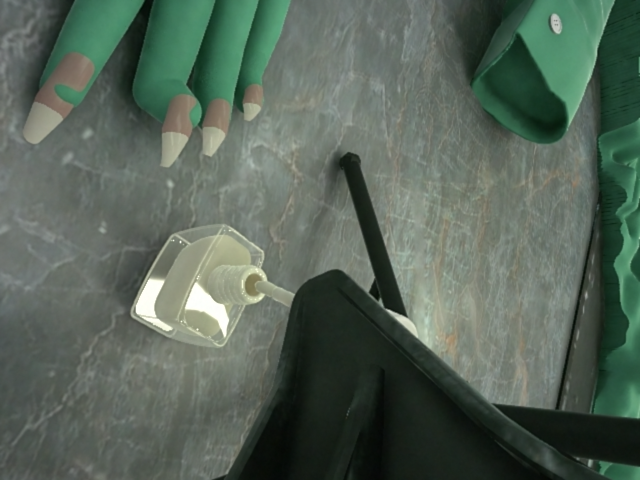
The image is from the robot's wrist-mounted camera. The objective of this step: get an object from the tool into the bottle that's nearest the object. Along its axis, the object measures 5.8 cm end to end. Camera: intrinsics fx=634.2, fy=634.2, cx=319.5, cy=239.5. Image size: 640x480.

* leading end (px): (258, 284)
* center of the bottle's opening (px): (254, 285)
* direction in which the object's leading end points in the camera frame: [-0.59, -0.20, 0.78]
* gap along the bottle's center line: 2.3 mm
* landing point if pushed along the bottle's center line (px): (253, 284)
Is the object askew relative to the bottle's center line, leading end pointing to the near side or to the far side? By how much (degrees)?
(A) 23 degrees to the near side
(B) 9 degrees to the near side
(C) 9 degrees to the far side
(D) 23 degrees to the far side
C
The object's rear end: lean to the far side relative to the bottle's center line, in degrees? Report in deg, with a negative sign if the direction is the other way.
-9
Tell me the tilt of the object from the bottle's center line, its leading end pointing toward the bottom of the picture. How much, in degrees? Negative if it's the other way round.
-15
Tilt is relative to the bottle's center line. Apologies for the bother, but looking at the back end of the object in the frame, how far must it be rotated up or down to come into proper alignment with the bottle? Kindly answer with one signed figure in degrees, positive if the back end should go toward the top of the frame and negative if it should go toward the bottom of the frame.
+15°
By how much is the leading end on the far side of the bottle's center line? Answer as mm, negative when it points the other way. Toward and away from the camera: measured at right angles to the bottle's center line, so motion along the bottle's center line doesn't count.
-0.4
